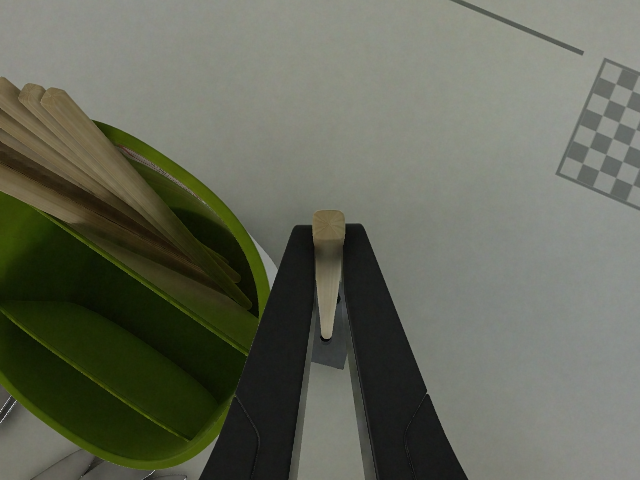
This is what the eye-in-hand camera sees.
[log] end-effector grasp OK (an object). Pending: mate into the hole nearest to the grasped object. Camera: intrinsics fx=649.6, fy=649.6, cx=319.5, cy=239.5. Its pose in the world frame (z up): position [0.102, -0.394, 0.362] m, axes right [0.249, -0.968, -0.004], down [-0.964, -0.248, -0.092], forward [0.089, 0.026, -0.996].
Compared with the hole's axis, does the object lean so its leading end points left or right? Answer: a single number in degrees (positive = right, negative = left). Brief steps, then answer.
Leading end at (326,333)
50 mm back along its center line: (326,321)
If it were straight, that would be at (327,340)
The difference has a component of 0.6 px left
At about 2.51 px/mm, that's 0.6 / 2.51 = 0.2 mm
Its rear end leans asin(0.2 / 50) = 0° that way
Final answer: 0
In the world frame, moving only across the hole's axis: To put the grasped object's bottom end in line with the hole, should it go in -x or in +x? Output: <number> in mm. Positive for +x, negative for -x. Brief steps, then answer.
Move right ≈ -0.4 mm, along [0.25, -0.97, 0.00]
Move down in the image ≈ 2.8 mm, along [-0.97, -0.25, 0.00]
x: -0.4 × 0.25 + 2.8 × -0.97 = -2.8 mm
Final answer: -2.8
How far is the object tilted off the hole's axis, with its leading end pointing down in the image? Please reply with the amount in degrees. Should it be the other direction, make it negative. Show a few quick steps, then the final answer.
Leading end at (326,333)
50 mm back along its center line: (326,321)
If it were straight, that would be at (327,340)
The difference has a component of 18.4 px up in the image
At about 2.53 px/mm, that's 18.4 / 2.53 = 7.3 mm
Its rear end leans asin(7.3 / 50) = 8° that way, so its leading end points down in the image
Final answer: 8
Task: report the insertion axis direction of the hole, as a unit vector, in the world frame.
[0.00, 0.00, -1.00]
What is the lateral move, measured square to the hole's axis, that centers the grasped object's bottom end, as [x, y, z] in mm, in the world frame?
[-2.8, -0.3, 0.0]
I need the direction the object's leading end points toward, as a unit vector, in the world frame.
[-0.14, -0.04, -0.99]
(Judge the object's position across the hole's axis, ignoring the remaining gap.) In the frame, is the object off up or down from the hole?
up
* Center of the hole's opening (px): (325,339)
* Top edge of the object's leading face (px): (326,328)
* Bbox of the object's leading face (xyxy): [321, 328, 331, 339]
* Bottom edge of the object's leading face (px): (326,339)
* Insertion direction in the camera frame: [0.00, 0.09, 1.00]
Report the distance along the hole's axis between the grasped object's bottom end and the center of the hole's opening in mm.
Unclear from nearly end-on: about 0 to 26 mm. A side view would settle it.
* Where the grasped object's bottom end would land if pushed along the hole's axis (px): (326,333)
